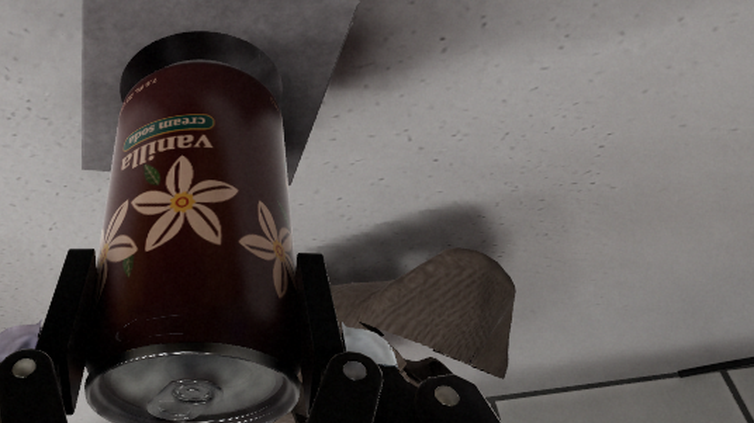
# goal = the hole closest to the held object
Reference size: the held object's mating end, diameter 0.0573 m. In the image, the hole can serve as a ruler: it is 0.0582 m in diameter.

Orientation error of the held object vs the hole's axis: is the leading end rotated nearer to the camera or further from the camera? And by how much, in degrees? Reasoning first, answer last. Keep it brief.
Leading end at (201, 106)
50 mm back along its center line: (197, 220)
If it were straight, that would be at (201, 222)
The difference has a component of 1.9 px nearer to the camera
At about 1.83 px/mm, that's 1.9 / 1.83 = 1.0 mm
Its rear end leans asin(1.0 / 50) = 1° that way, so its leading end points further from the camera
Answer: further, 1 degree
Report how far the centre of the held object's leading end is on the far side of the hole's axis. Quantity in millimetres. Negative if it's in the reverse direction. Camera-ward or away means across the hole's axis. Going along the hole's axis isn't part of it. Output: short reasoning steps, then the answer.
Leading end at (201, 106), hole at (201, 93)
Gap along the axis ≈ 2.3 mm
Pushed straight in, it lands at (201, 102)
Its miss has a component of 8.6 px further from the camera
Scale that way ≈ 1.94 px/mm
Offset = 8.6 / 1.94 = 4.4 mm
Answer: +4.4
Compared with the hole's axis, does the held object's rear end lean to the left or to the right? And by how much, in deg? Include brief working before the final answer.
Leading end at (201, 106)
50 mm back along its center line: (197, 220)
If it were straight, that would be at (201, 222)
The difference has a component of 3.5 px to the left
At about 3.23 px/mm, that's 3.5 / 3.23 = 1.1 mm
Its rear end leans asin(1.1 / 50) = 1° that way, so its leading end points to the right
Answer: left, 1 degree
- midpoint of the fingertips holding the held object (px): (196, 268)
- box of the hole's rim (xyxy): [120, 31, 282, 145]
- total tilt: 2 degrees
